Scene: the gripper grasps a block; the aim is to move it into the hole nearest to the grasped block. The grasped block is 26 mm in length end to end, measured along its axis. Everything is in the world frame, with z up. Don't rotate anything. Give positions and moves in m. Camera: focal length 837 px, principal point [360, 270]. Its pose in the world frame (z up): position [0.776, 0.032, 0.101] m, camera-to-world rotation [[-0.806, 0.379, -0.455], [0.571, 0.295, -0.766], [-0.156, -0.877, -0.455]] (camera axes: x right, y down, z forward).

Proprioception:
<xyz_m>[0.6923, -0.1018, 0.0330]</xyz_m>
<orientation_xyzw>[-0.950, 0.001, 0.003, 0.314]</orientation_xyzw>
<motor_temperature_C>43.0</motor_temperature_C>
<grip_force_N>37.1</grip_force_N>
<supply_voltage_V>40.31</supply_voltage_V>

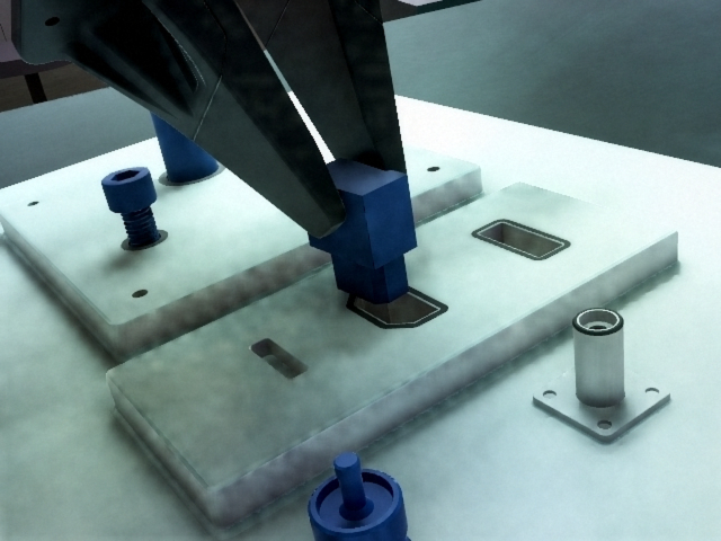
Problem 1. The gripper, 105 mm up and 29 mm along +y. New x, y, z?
[0.6923, -0.0728, 0.1380]
